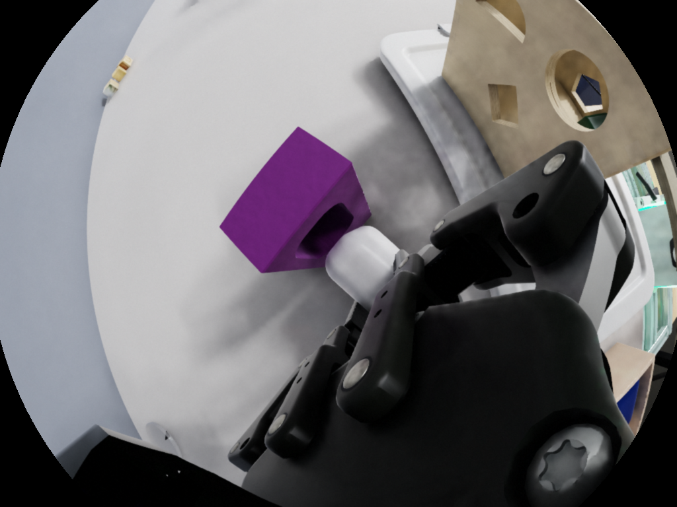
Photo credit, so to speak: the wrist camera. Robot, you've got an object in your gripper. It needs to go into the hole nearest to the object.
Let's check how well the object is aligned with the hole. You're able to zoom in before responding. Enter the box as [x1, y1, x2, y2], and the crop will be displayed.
[290, 160, 460, 330]
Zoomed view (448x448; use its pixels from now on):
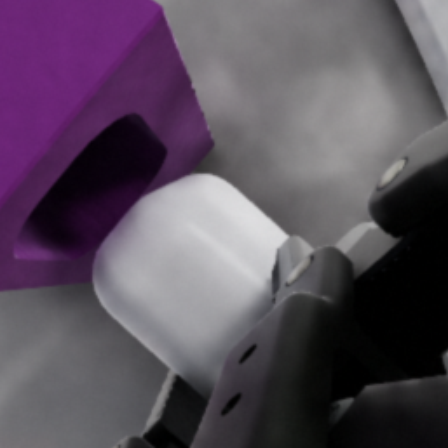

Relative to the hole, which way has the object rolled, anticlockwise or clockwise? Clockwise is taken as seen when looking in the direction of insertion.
anticlockwise

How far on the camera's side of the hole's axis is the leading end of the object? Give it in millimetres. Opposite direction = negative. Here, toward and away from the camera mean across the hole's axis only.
-17

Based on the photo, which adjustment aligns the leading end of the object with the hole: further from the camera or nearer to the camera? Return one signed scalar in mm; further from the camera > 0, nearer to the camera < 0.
-17

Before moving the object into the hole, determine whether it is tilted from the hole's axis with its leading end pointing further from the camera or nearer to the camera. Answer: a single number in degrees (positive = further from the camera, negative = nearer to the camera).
-5

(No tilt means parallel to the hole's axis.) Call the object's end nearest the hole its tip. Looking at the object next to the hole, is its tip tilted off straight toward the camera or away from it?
Its tip is tilted off toward the camera.

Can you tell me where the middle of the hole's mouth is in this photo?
[101, 197]

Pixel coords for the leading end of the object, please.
[139, 210]

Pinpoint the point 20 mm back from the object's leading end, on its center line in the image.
[208, 271]

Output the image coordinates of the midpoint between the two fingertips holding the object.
[268, 333]

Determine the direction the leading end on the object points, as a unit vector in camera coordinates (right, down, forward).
[-0.74, -0.67, 0.08]

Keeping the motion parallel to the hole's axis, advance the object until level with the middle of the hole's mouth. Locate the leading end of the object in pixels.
[126, 198]

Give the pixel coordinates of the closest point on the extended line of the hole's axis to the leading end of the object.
[116, 210]
